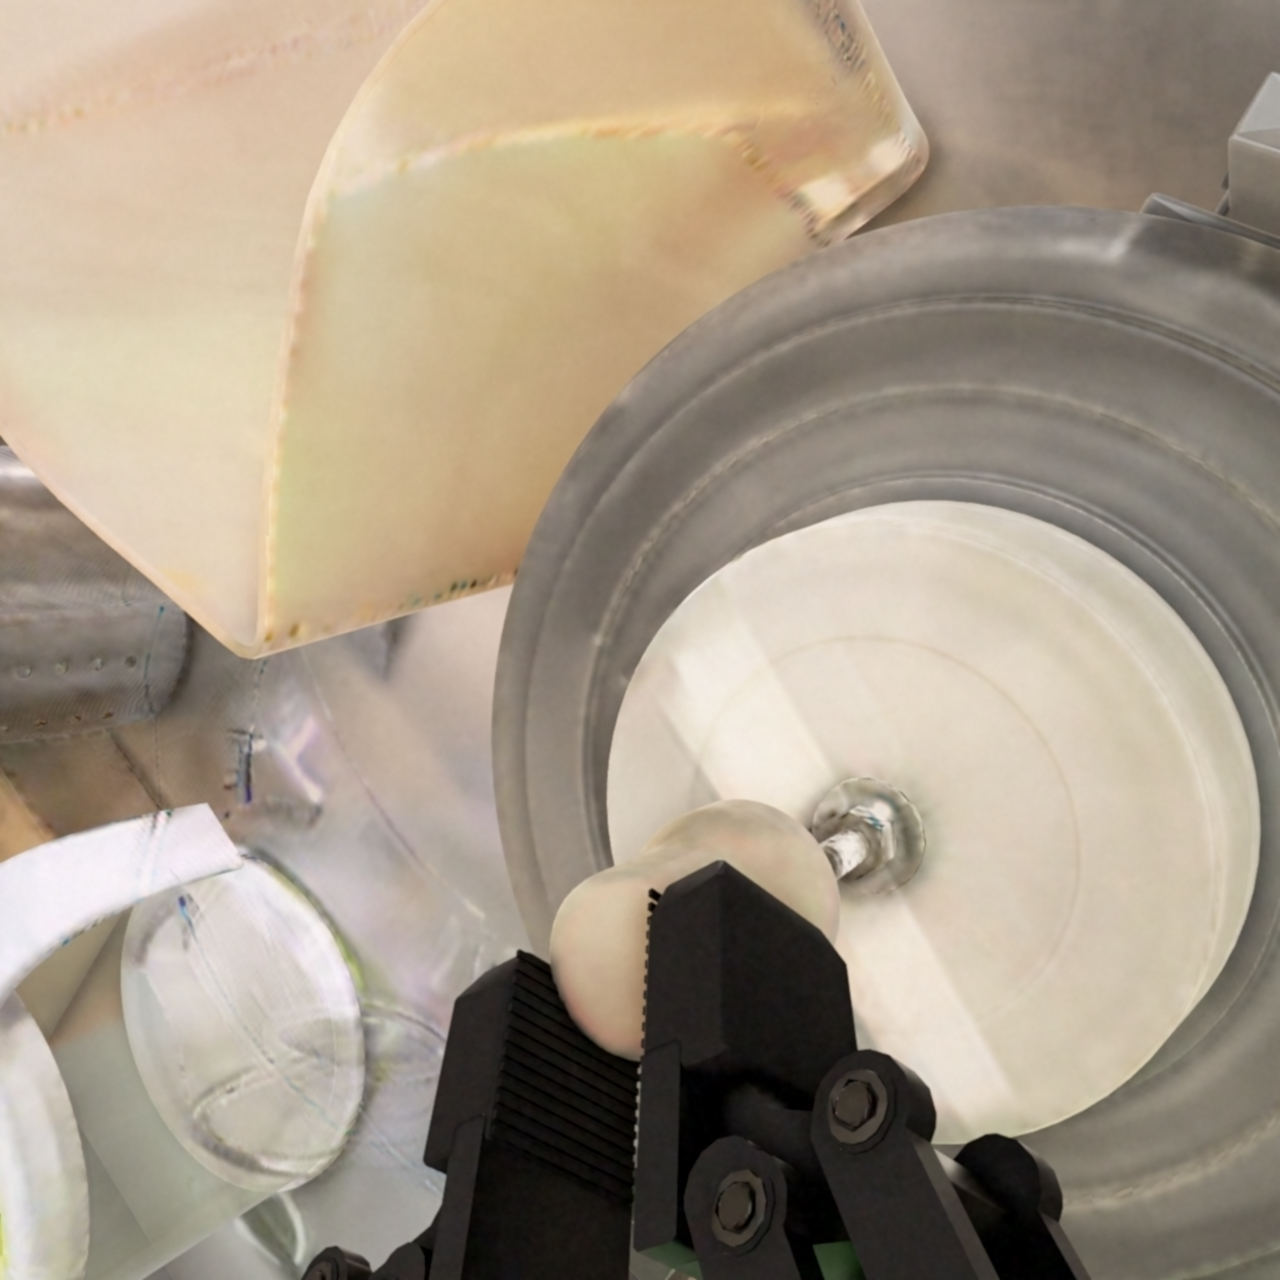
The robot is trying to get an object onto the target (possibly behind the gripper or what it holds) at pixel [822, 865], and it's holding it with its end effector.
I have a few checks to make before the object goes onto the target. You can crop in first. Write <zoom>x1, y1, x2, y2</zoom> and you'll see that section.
<zoom>600, 730, 940, 1070</zoom>
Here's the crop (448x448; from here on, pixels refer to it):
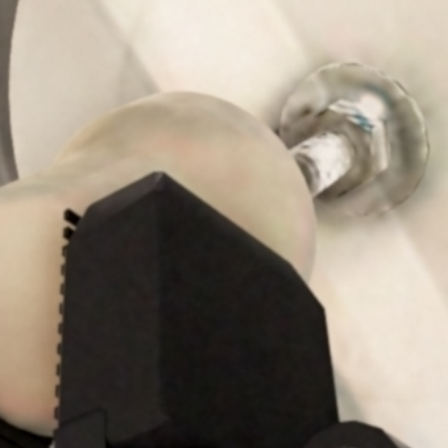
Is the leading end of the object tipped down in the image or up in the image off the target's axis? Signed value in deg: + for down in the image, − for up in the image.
1.0
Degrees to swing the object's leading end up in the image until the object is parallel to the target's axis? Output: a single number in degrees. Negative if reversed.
1.0
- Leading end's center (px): (195, 218)
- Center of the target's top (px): (293, 178)
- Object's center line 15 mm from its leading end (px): (111, 268)
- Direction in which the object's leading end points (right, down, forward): [0.51, -0.06, 0.86]
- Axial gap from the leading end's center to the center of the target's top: 14.2 mm
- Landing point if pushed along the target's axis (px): (261, 177)
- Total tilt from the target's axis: 1.0°
